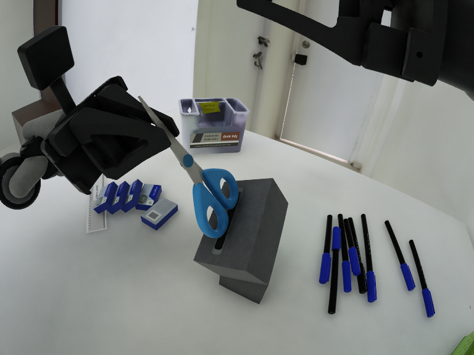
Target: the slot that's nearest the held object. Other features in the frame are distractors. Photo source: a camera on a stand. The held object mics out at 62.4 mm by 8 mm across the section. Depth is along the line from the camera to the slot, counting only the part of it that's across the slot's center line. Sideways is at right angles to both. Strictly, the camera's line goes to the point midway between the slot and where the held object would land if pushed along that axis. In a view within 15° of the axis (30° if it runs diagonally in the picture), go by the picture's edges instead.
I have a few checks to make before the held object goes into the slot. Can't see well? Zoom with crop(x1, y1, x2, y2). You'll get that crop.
crop(80, 50, 300, 270)
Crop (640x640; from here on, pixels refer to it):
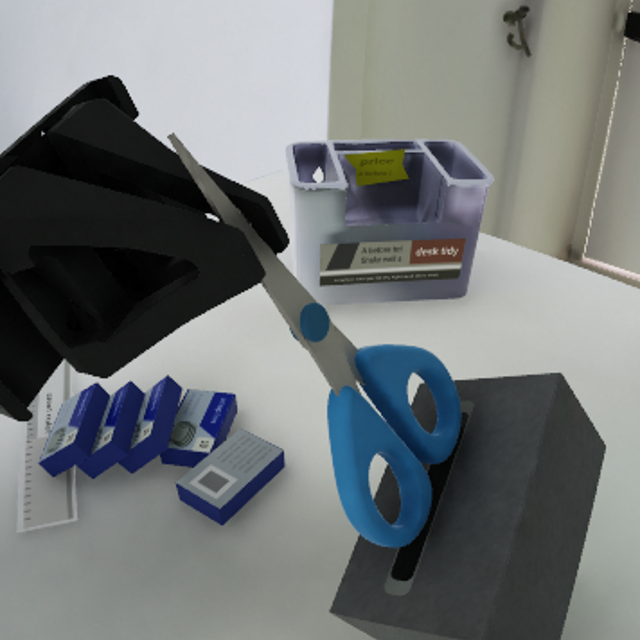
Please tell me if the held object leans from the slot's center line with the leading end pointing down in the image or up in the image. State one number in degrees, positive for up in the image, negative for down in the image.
-4
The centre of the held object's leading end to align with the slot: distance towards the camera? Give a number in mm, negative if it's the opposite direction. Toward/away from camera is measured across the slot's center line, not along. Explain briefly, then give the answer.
Leading end at [434, 481], slot at [431, 492]
Gap along the axis ≈ 3.9 mm
Pushed straight in, it lands at [440, 486]
Its miss has a component of 2.9 px closer to the camera
Scale that way ≈ 2.2 px/mm
Offset = 2.9 / 2.2 = 1.3 mm
So: -1.3
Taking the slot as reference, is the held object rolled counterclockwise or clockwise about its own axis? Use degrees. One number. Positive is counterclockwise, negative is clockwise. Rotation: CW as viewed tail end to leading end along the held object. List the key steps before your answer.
Across its leading end, its midline runs from [412, 538] to [454, 428]
Matched to the slot, that would run from [411, 538] to [455, 428]
So it's rolled about 0°
So: 0
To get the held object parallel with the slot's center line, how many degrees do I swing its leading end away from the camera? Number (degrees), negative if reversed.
-2
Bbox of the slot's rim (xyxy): [393, 412, 466, 579]
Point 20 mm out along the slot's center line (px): [398, 460]
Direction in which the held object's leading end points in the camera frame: [0.41, 0.65, 0.64]
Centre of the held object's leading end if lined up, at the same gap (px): [425, 486]
